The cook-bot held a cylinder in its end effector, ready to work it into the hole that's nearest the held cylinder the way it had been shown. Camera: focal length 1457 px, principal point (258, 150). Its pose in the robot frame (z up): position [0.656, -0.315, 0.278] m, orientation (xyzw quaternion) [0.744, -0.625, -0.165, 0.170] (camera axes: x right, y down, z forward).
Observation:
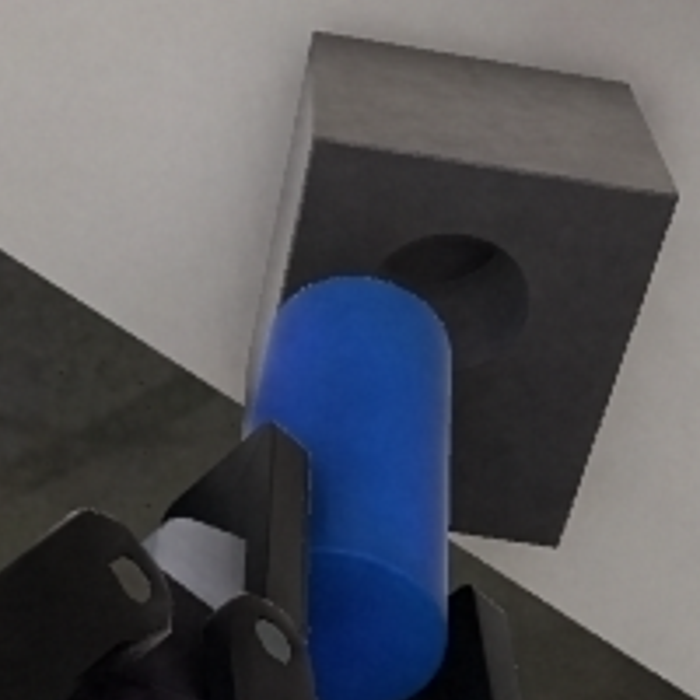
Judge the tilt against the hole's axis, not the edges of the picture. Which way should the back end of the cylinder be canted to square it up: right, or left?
It should be canted right.
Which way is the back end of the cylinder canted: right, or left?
It's canted left.
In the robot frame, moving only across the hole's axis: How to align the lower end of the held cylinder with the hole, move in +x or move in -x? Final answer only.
-x
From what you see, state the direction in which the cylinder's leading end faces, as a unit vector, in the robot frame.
[0.05, -0.08, -1.00]
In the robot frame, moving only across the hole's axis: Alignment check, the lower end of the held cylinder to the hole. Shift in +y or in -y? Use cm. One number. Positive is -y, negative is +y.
+1.99
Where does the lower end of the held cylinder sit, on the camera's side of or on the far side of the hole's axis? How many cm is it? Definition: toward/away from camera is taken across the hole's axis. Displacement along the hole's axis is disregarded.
1.55 cm to the camera's side
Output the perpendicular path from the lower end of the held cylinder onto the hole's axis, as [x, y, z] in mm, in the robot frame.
[-10.1, -19.9, 0.0]
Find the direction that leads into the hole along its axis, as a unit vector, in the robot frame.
[0.00, 0.00, -1.00]
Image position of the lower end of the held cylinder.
(357, 351)
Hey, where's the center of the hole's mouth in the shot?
(447, 303)
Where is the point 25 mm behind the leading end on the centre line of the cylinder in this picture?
(347, 455)
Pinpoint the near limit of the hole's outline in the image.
(441, 233)
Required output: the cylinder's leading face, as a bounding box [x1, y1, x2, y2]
[266, 275, 450, 424]
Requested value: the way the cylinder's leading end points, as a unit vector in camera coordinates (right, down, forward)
[0.12, -0.49, 0.87]
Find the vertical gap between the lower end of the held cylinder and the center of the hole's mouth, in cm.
3.48
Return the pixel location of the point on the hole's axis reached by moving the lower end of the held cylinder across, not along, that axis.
(464, 420)
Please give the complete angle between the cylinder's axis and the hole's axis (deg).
5
